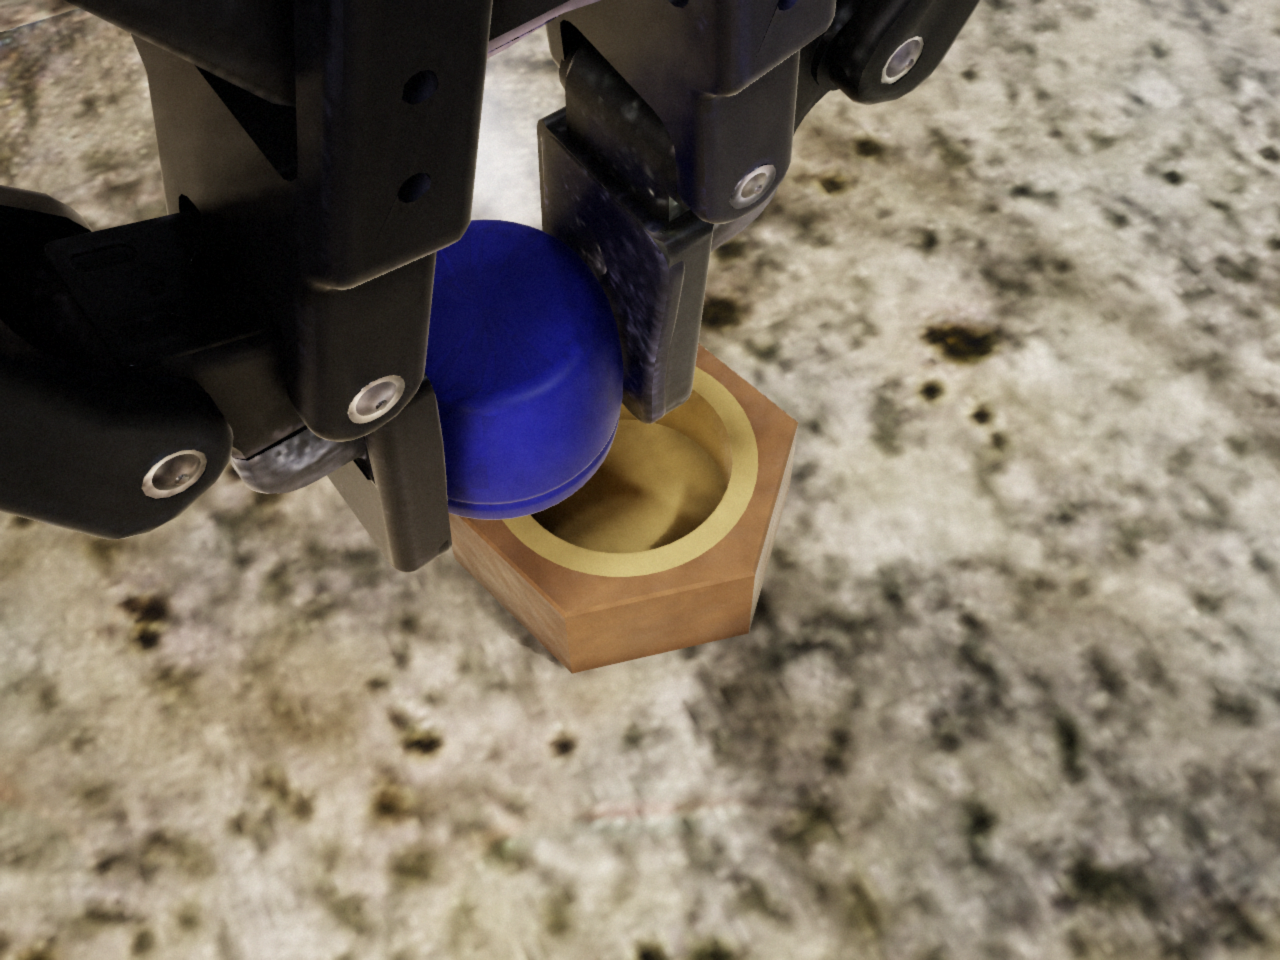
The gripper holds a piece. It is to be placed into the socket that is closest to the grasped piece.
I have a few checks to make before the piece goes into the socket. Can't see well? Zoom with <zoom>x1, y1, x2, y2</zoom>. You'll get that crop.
<zoom>190, 230, 920, 960</zoom>
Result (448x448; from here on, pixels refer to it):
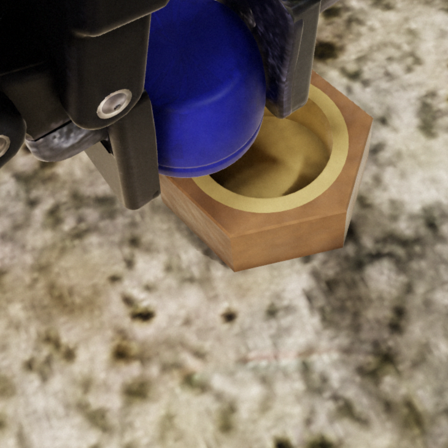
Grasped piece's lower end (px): [187, 115]
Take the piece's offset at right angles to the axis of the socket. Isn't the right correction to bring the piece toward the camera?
No
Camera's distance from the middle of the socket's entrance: 21.0 cm
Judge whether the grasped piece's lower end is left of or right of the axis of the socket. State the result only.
Left
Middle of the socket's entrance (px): [264, 139]
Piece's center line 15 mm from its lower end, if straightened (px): [179, 69]
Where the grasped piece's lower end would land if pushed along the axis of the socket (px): [201, 192]
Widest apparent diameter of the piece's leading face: 149 px
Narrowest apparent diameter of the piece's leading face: 126 px
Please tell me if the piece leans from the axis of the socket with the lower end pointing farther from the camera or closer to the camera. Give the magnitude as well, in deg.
4 degrees farther
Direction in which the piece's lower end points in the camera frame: [-0.04, 0.49, 0.87]
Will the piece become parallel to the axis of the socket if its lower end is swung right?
Yes
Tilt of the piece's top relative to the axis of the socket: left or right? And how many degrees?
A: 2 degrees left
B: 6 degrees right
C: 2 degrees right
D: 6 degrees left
C
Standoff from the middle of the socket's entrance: 30.8 mm
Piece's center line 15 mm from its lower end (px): [183, 73]
